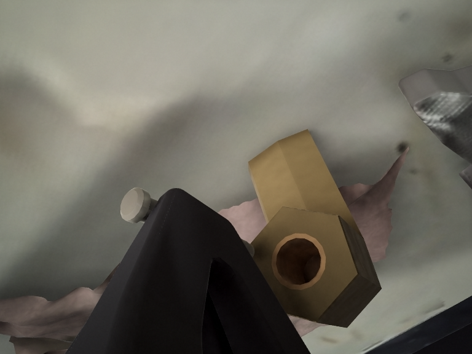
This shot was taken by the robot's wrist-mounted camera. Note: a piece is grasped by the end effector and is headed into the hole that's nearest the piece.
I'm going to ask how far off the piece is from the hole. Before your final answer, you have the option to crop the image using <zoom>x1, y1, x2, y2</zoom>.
<zoom>150, 164, 340, 354</zoom>
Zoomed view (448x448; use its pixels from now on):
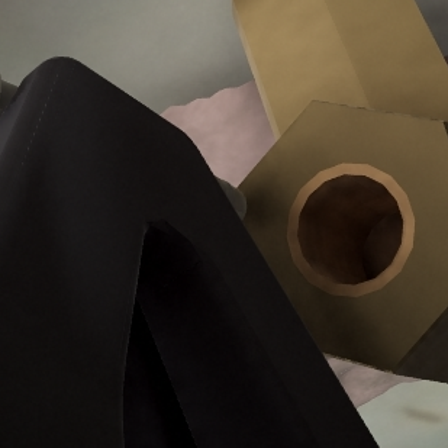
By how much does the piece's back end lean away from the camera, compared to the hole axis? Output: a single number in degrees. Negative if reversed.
17
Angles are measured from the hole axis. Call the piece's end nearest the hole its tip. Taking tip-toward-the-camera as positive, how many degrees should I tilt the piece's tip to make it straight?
-17 degrees
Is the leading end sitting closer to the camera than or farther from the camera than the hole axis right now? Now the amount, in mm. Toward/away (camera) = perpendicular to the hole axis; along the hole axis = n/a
9.1 mm farther
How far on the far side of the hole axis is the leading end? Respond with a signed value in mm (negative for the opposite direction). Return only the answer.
9.1
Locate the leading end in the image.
x=229, y=210
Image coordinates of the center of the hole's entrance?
x=349, y=228
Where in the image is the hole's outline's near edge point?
x=399, y=250
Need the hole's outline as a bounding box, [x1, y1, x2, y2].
[298, 174, 402, 284]
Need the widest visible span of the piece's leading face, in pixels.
49
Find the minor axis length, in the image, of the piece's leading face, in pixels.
35
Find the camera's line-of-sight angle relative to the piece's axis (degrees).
43
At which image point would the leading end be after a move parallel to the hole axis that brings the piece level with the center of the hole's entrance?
x=243, y=215
